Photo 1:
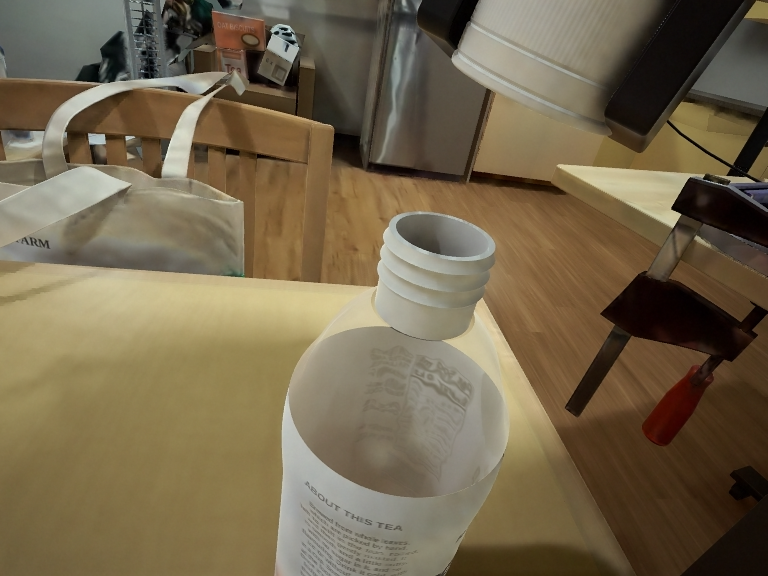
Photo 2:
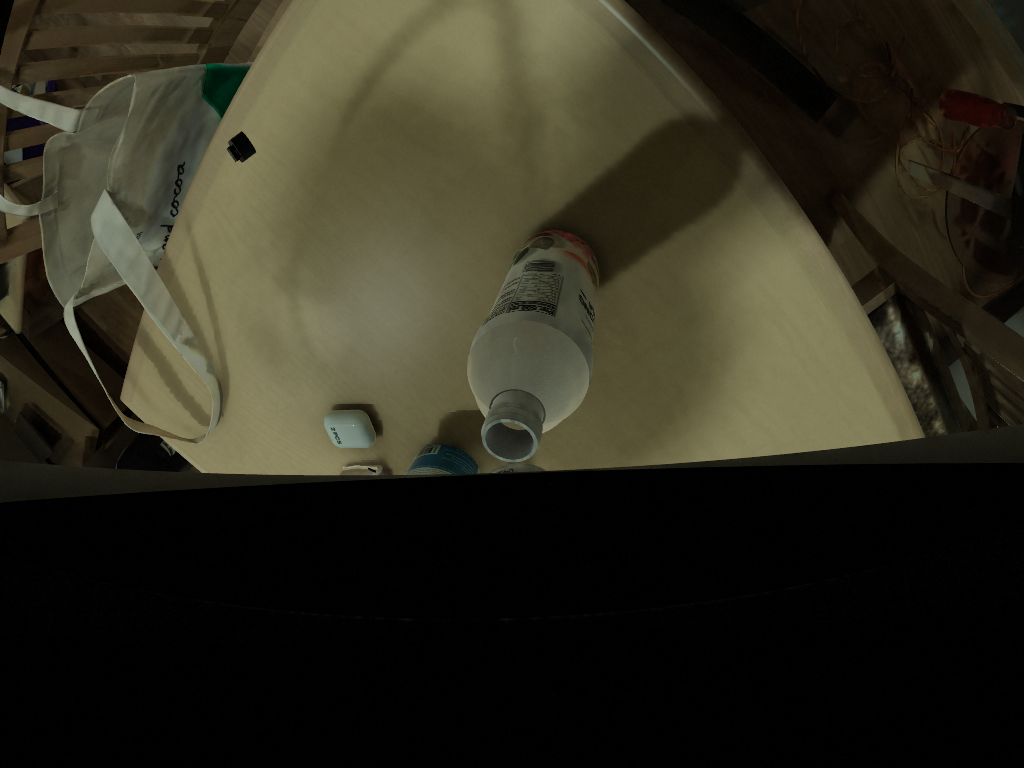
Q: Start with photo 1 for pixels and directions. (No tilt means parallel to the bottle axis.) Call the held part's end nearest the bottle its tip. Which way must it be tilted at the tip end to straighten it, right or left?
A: right
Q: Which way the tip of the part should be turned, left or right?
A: It should be turned to the right.
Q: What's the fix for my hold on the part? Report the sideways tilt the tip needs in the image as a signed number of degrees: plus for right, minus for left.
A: 11°
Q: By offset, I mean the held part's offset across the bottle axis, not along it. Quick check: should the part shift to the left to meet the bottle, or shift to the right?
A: It should shift to the left.
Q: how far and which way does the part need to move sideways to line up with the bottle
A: 9 mm left
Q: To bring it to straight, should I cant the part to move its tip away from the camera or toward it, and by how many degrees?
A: Tip toward the camera, 2°
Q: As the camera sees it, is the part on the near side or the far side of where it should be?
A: the near side
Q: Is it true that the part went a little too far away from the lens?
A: No
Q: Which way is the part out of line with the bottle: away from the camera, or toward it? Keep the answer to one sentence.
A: It is out of line toward the camera.
